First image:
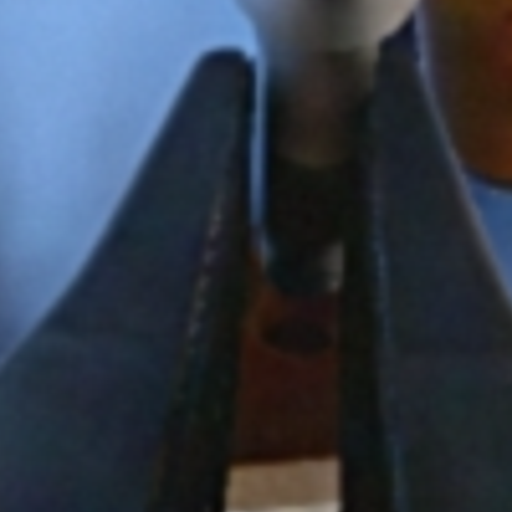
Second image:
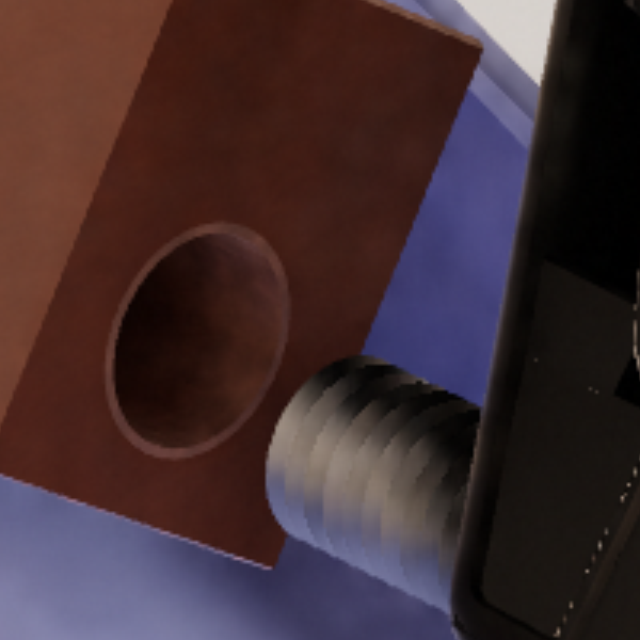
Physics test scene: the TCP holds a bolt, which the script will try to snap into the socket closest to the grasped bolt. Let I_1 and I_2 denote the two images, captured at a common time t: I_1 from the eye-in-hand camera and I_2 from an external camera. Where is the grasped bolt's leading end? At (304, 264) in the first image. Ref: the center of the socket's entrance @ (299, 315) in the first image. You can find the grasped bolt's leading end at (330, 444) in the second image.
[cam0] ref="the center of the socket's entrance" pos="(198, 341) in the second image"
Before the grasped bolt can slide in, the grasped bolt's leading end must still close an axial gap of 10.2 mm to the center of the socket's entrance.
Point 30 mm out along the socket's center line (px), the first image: (310, 195)
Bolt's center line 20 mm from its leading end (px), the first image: (311, 171)
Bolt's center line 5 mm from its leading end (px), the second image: (405, 481)
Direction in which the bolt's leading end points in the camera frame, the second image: [-0.65, -0.31, 0.69]
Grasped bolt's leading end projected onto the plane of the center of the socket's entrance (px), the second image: (176, 376)
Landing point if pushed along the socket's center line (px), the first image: (300, 300)
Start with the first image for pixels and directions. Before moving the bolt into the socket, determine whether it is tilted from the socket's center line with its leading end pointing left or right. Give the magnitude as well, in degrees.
0 degrees
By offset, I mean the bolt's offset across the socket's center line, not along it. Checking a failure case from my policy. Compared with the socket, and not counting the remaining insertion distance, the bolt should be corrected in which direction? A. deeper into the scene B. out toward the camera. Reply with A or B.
B
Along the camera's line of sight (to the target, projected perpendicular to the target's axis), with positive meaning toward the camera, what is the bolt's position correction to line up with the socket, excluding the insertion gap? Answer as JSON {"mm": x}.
{"mm": 1.9}
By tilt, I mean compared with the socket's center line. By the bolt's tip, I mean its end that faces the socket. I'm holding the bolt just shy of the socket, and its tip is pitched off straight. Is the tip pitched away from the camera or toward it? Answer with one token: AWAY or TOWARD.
TOWARD
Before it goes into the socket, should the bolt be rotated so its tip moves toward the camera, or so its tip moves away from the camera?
It should be rotated so its tip moves away from the camera.
